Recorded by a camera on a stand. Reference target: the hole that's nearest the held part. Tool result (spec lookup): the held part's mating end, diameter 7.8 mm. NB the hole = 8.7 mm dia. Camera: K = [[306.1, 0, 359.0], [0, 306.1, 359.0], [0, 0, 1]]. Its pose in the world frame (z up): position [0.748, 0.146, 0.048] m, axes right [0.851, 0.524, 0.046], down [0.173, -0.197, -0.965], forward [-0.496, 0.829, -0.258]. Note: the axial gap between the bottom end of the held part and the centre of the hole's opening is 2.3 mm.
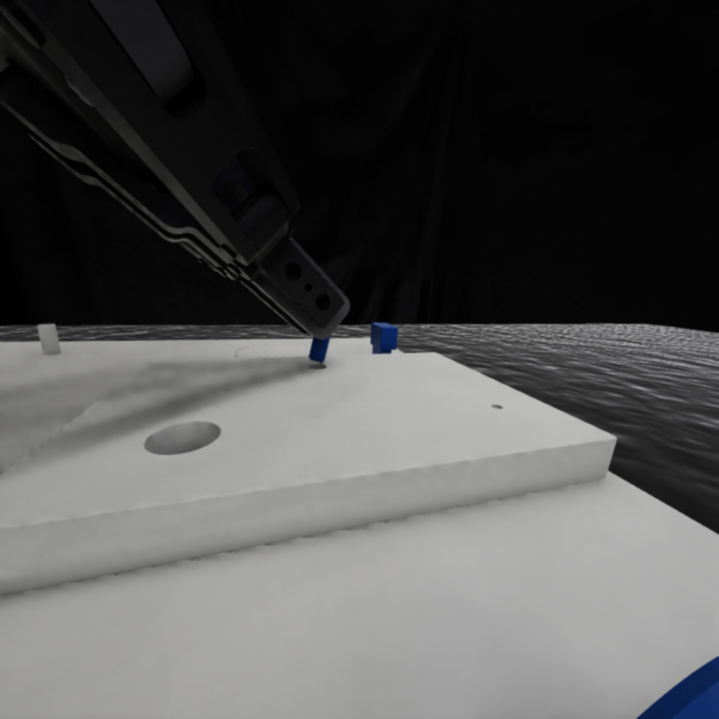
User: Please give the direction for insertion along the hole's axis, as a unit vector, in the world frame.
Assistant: [0.00, 0.00, -1.00]
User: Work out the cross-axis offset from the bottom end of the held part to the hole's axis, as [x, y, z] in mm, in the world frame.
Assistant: [2.4, -2.6, 0.0]
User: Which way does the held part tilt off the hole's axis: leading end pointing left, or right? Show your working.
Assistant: Leading end at (316, 359)
10 mm back along its center line: (321, 339)
If it were straight, that would be at (316, 339)
The difference has a component of 4.7 px right
At about 2.14 px/mm, that's 4.7 / 2.14 = 2.2 mm
Its back end leans asin(2.2 / 10) = 13° that way, so its leading end points left
Answer: left
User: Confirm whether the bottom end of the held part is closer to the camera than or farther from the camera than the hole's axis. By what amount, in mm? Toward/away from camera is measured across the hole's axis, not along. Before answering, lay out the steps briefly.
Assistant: Leading end at (316, 359), hole at (316, 366)
Gap along the axis ≈ 2.3 mm
Pushed straight in, it lands at (316, 364)
Its miss has a component of 2.1 px farther from the camera
Scale that way ≈ 0.59 px/mm
Offset = 2.1 / 0.59 = 3.6 mm
Answer: farther, 3.6 mm
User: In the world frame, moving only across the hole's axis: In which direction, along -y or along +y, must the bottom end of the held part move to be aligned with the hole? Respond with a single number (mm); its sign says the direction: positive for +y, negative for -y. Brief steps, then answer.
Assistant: Move right ≈ 0.2 mm, along [0.78, 0.63, 0.00]
Move farther from the camera ≈ -3.5 mm, along [-0.63, 0.78, 0.00]
y: 0.2 × 0.63 + -3.5 × 0.78 = -2.6 mm
Answer: -2.6
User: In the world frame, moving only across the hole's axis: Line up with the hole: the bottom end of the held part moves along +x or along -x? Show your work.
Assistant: Move right ≈ 0.2 mm, along [0.78, 0.63, 0.00]
Move farther from the camera ≈ -3.5 mm, along [-0.63, 0.78, 0.00]
x: 0.2 × 0.78 + -3.5 × -0.63 = 2.4 mm
Answer: +x
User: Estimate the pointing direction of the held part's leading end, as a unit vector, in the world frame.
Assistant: [-0.15, -0.16, -0.98]
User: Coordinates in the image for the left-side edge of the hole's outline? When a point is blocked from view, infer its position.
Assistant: (307, 366)
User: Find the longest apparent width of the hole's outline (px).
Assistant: 19 px
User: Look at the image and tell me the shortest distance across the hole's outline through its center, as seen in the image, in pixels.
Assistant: 5 px
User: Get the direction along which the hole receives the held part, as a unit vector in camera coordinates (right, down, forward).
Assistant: [-0.05, 0.97, 0.26]
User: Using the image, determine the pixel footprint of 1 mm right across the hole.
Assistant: 2.1
